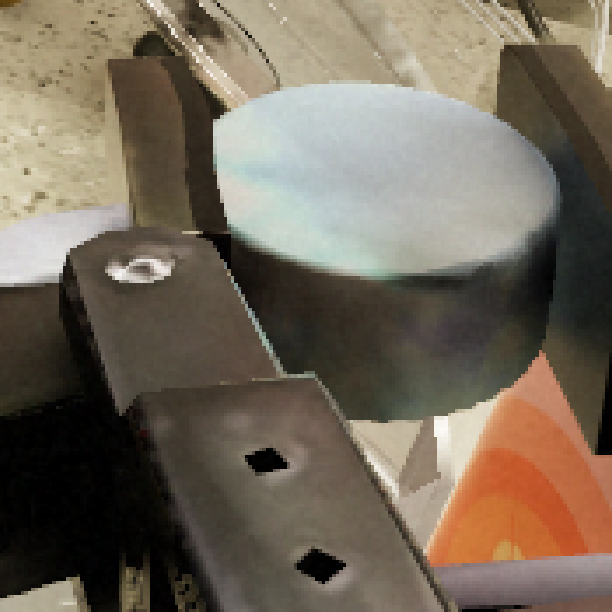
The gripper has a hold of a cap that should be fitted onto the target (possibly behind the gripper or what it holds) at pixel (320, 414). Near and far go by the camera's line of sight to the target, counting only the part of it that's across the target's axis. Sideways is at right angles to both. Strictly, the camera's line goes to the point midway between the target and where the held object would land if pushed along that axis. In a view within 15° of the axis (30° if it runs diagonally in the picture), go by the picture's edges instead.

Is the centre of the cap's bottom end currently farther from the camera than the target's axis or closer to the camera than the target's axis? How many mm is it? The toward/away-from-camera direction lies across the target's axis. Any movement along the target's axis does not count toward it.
0.3 mm farther
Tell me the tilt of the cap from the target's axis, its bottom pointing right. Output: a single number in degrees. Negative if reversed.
+13.3
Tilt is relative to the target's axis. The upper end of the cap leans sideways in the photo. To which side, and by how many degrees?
Left, 13.3°
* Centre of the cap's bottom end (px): x=359, y=305
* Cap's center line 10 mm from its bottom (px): x=367, y=212
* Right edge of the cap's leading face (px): x=544, y=345
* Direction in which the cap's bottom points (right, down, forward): [0.00, 0.88, 0.47]
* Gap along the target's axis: 13.4 mm
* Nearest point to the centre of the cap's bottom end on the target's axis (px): x=362, y=308
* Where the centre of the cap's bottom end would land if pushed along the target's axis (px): x=317, y=410
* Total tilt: 13.3 degrees
